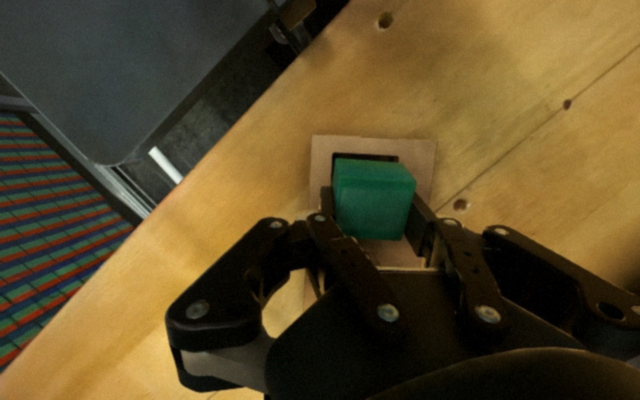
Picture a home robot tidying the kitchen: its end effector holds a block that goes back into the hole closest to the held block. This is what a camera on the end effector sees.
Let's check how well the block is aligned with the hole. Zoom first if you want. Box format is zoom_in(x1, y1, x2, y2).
zoom_in(310, 120, 440, 250)
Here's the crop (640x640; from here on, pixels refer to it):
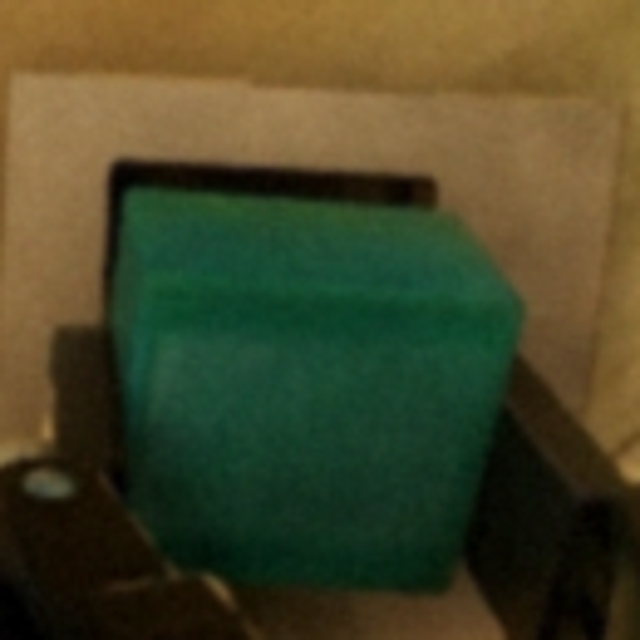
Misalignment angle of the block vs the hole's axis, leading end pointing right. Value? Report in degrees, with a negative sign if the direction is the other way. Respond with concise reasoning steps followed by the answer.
Leading end at [267, 339]
20 mm back along its center line: [297, 419]
If it were straight, that would be at [283, 370]
The difference has a component of 17.1 px right
At about 9.25 px/mm, that's 17.1 / 9.25 = 1.8 mm
Its tail end leans asin(1.8 / 20) = 5° that way, so its leading end points left
Answer: -5
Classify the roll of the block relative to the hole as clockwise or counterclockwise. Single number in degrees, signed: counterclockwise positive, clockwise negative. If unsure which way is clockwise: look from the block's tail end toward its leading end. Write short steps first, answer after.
Across its leading end, its midline runs from [106, 328] to [426, 350]
Matched to the hole, that would run from [106, 334] to [427, 344]
So it's rolled about 2° clockwise
Answer: -2
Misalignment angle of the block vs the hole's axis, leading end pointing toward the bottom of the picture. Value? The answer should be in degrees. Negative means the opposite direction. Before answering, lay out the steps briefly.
Leading end at [267, 339]
20 mm back along its center line: [297, 419]
If it were straight, that would be at [283, 370]
The difference has a component of 50.9 px toward the bottom of the picture
At about 8.98 px/mm, that's 50.9 / 8.98 = 5.7 mm
Its tail end leans asin(5.7 / 20) = 17° that way, so its leading end points toward the top of the picture
Answer: -17
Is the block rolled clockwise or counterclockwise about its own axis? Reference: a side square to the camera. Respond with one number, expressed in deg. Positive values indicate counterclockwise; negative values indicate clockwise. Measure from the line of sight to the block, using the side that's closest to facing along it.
-27
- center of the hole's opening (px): [260, 320]
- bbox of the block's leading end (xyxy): [91, 182, 460, 478]
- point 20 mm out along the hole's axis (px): [273, 347]
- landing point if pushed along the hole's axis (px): [260, 325]
